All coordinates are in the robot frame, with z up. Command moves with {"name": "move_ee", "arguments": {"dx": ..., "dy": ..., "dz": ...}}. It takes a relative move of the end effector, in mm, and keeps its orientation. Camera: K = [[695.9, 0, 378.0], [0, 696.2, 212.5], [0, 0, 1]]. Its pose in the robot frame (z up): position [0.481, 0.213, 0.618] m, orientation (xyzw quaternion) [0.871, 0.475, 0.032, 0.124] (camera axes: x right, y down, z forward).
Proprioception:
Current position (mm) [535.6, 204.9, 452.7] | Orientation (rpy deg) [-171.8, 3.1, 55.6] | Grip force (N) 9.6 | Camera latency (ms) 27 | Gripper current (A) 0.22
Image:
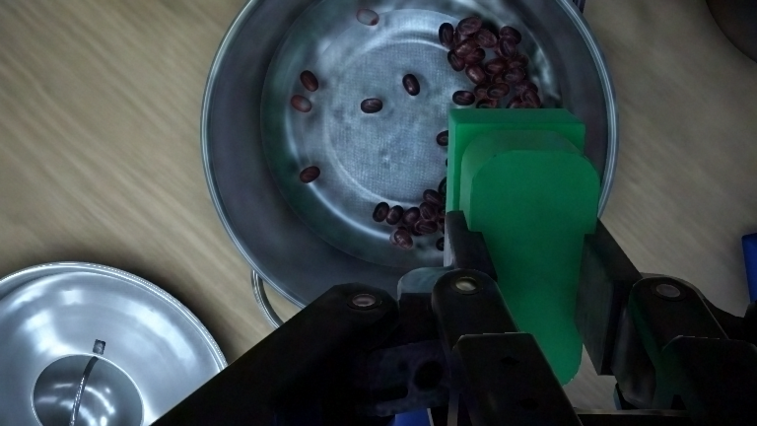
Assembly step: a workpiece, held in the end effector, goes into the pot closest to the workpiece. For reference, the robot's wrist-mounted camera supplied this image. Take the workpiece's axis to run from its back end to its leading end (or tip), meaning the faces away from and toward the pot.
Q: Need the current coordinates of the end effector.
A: [535.6, 204.9, 452.7]
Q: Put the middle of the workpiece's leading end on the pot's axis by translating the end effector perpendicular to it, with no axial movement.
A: {"name": "move_ee", "arguments": {"dx": -30.4, "dy": -12.6, "dz": 0.0}}
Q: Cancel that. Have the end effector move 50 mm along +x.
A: {"name": "move_ee", "arguments": {"dx": 50.0, "dy": 0.0, "dz": 0.0}}
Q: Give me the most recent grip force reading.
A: 9.6 N
